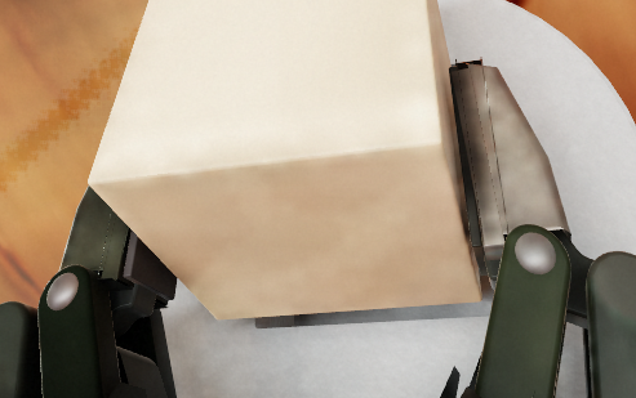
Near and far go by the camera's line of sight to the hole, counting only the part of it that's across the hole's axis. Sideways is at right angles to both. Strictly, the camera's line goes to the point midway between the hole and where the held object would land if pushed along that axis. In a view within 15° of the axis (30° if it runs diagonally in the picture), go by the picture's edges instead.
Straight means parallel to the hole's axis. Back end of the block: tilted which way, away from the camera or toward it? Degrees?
Away from the camera, 8.2°
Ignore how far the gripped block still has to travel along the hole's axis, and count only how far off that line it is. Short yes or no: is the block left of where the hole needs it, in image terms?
Yes
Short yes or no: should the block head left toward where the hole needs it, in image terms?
No
